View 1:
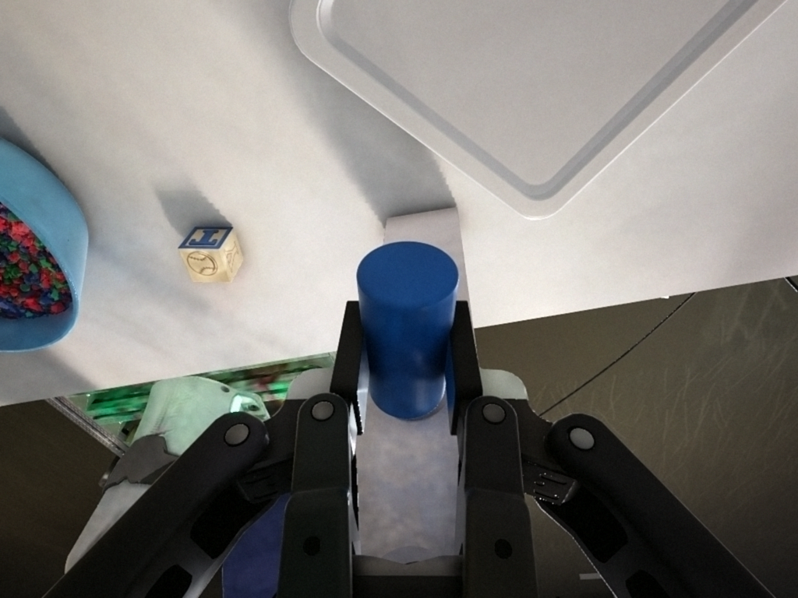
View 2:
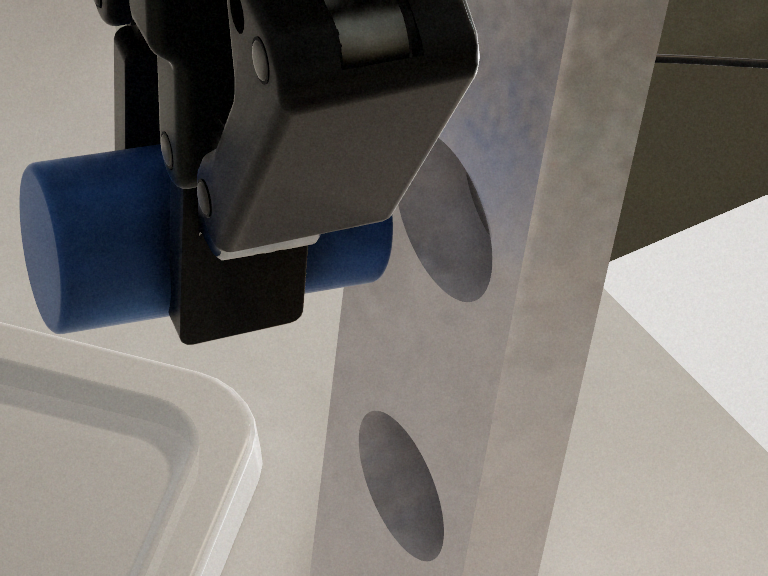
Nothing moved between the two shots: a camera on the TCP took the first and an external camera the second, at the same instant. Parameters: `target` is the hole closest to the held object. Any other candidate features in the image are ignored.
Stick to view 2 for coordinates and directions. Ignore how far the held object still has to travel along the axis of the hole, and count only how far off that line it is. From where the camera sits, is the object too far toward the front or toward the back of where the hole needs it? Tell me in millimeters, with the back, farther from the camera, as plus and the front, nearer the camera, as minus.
-9 mm

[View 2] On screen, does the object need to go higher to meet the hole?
No

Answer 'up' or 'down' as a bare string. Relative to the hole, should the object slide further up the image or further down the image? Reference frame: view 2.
down

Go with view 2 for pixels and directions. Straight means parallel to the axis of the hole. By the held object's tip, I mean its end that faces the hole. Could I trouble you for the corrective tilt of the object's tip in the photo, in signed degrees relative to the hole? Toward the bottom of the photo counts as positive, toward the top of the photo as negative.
-10°

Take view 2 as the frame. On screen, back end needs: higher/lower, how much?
Lower, 10°

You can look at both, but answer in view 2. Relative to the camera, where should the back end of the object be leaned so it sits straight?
Toward the camera

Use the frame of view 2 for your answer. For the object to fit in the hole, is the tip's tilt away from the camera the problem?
No

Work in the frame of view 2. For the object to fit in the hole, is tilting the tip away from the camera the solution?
Yes
